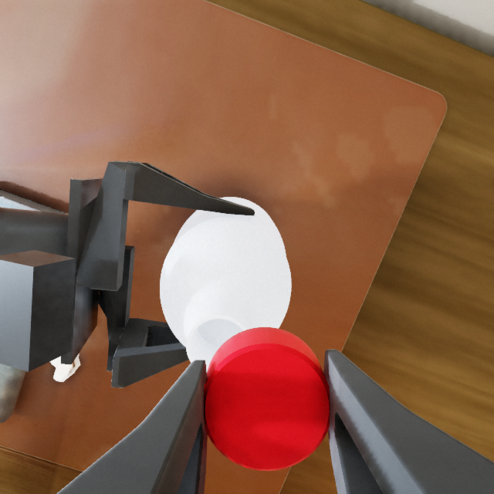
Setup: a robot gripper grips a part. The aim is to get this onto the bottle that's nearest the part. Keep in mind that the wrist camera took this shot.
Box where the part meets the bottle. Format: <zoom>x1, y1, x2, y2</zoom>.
<zoom>70, 214, 350, 494</zoom>
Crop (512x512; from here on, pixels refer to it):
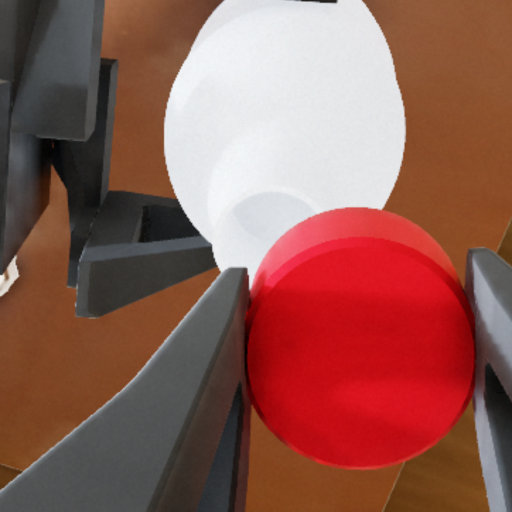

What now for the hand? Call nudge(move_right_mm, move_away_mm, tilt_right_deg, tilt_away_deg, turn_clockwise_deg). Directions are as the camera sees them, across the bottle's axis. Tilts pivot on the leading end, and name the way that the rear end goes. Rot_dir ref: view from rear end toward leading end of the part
nudge(-14.3, 9.3, 1, 5, 0)

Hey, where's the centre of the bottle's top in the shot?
(272, 242)

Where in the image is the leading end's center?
(355, 311)

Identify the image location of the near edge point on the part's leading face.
(357, 206)

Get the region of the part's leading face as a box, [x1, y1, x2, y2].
[248, 206, 463, 415]

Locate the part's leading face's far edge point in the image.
(353, 415)

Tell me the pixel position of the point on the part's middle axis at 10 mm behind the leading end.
(358, 340)

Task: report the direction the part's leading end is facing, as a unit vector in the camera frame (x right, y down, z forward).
[0.00, -0.07, 1.00]

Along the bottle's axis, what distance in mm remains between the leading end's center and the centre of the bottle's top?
49.3 mm
